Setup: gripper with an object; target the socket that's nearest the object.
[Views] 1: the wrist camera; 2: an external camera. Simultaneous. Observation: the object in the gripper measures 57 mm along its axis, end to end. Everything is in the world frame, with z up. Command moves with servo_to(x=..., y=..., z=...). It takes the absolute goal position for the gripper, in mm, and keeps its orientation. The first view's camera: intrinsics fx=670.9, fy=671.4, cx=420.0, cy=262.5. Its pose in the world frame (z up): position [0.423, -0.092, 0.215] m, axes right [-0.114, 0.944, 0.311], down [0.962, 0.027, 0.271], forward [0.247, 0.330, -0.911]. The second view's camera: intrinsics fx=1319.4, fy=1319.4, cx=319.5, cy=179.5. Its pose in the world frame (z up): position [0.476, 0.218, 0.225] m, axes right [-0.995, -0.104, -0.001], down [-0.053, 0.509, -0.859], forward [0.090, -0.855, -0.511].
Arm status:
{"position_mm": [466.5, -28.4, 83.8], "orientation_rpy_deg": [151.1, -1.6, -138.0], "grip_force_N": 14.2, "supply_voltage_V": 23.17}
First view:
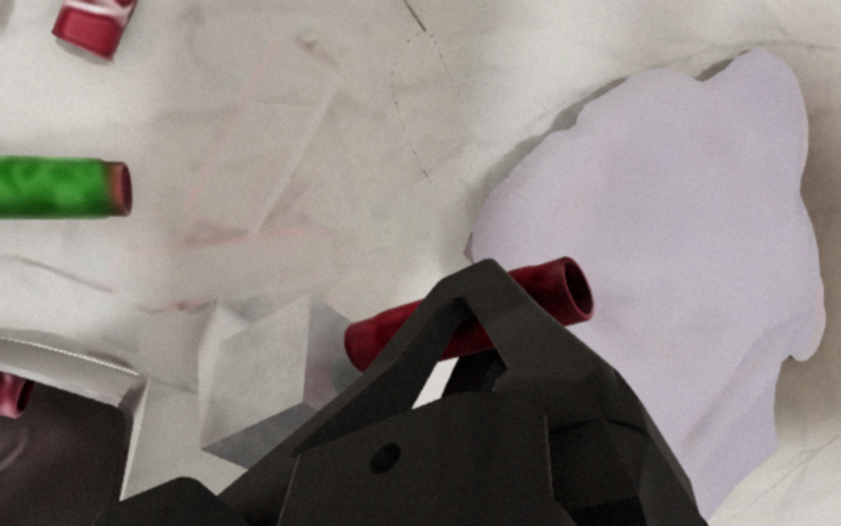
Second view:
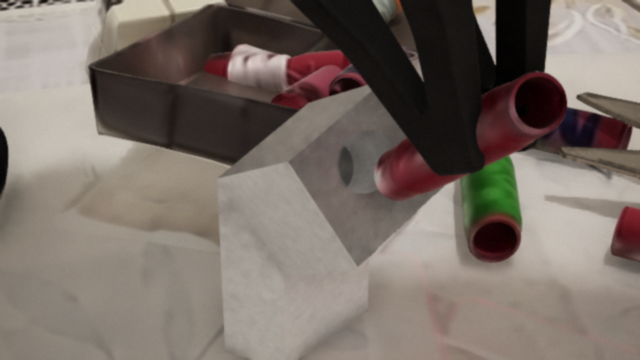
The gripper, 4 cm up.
servo_to(x=466.5, y=-28.4, z=123.8)
